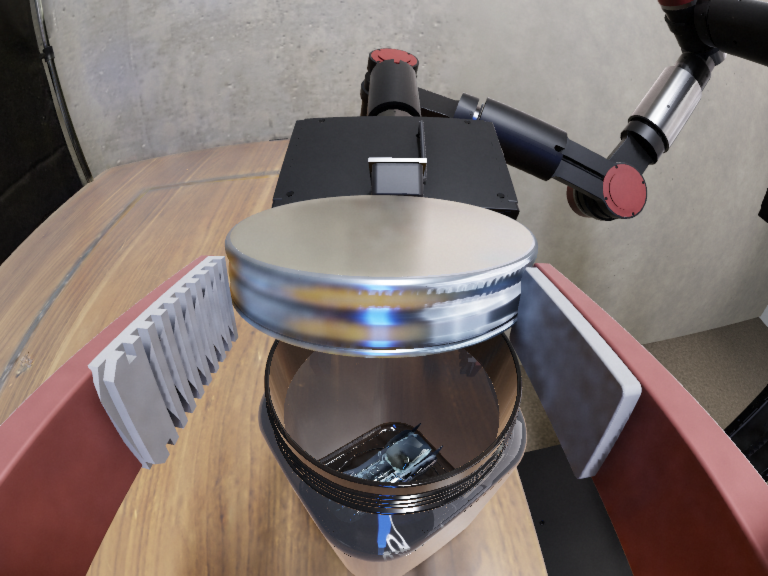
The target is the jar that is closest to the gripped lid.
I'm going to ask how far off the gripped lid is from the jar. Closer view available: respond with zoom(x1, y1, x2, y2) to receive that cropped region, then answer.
zoom(140, 136, 580, 576)
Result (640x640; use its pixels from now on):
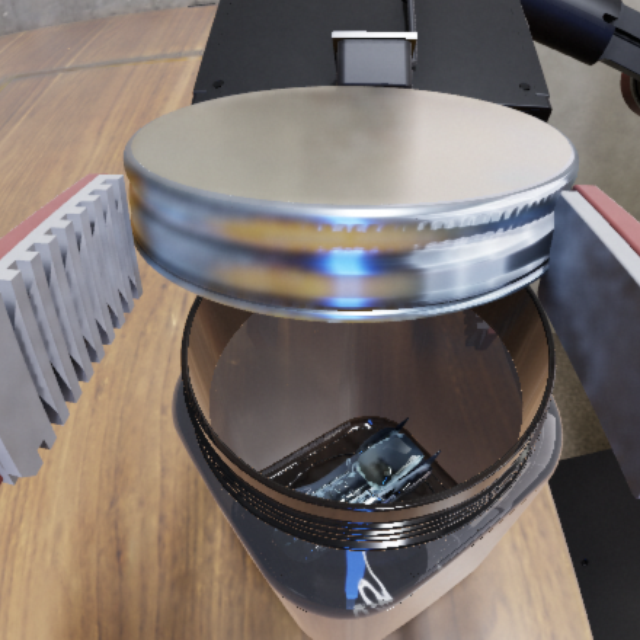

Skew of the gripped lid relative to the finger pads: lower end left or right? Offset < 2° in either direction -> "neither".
neither

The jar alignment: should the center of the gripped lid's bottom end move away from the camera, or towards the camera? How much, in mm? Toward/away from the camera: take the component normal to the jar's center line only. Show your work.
Lower end at [353, 201], jar at [369, 328]
Gap along the axis ≈ 20.4 mm
Pushed straight on, it lands at [353, 276]
Its miss has a component of 51.7 px away from the camera
Scale that way ≈ 3.54 px/mm
Offset = 51.7 / 3.54 = 14.6 mm
Final answer: 14.6 mm towards

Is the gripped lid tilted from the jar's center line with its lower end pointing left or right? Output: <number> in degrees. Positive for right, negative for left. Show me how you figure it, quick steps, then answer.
Lower end at [353, 201]
10 mm back along its center line: [354, 152]
If it were straight, that would be at [354, 158]
The difference has a component of 0.1 px left
At about 5.42 px/mm, that's 0.1 / 5.42 = 0.0 mm
Its upper end leans asin(0.0 / 10) = 0° that way
Final answer: 0

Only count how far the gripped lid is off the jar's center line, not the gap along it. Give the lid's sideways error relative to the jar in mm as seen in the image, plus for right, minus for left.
-3.7 mm

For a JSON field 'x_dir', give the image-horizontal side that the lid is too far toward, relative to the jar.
left

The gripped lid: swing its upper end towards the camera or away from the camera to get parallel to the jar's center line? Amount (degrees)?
15° towards

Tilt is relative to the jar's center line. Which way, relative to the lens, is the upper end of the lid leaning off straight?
Away from the lens
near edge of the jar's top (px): [367, 512]
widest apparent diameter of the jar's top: 377 px
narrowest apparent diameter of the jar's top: 299 px
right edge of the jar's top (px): [552, 328]
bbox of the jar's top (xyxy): [179, 210, 556, 511]
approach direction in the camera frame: [-0.01, 0.78, 0.63]
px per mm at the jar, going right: 5.0
